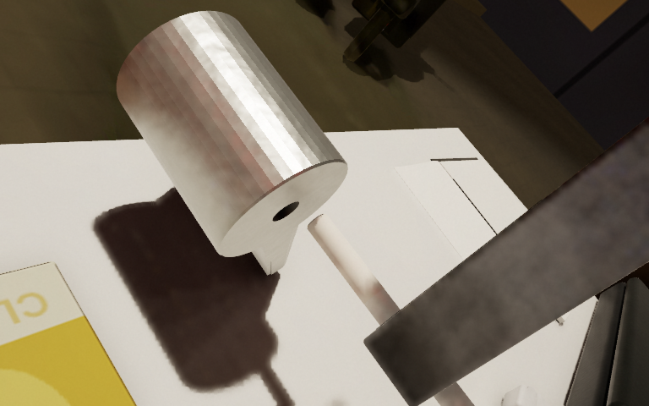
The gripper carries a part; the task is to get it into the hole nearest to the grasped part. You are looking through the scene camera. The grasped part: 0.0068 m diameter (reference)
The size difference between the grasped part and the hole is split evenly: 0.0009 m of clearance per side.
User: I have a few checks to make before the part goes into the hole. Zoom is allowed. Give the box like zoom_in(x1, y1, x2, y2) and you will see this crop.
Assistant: zoom_in(260, 170, 410, 320)
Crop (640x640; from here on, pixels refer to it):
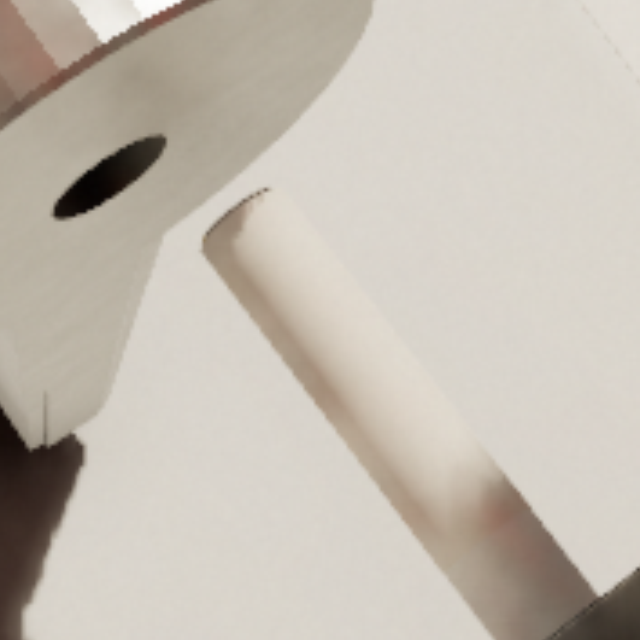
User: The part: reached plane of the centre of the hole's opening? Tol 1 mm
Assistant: no
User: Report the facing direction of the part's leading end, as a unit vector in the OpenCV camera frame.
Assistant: [-0.59, -0.76, 0.27]
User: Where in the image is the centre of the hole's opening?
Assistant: (110, 177)
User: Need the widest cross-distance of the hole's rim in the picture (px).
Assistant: 138
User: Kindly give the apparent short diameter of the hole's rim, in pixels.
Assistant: 37
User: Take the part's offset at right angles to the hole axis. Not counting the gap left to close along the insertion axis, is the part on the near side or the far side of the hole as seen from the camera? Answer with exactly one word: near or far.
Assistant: far
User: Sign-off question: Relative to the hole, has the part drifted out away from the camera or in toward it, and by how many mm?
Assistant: Out away from the camera, 5.5 mm
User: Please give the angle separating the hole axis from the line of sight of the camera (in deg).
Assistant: 74
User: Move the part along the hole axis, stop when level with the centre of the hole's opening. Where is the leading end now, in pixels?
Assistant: (190, 148)
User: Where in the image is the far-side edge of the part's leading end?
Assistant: (245, 227)
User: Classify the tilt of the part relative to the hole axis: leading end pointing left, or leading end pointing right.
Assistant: left
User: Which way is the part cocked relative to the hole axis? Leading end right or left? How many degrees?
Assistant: 2° left
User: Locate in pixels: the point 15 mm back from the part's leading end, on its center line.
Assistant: (378, 398)
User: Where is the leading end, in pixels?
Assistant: (239, 216)
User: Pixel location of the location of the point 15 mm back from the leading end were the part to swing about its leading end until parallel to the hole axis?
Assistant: (373, 403)
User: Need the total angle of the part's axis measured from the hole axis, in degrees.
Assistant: 2
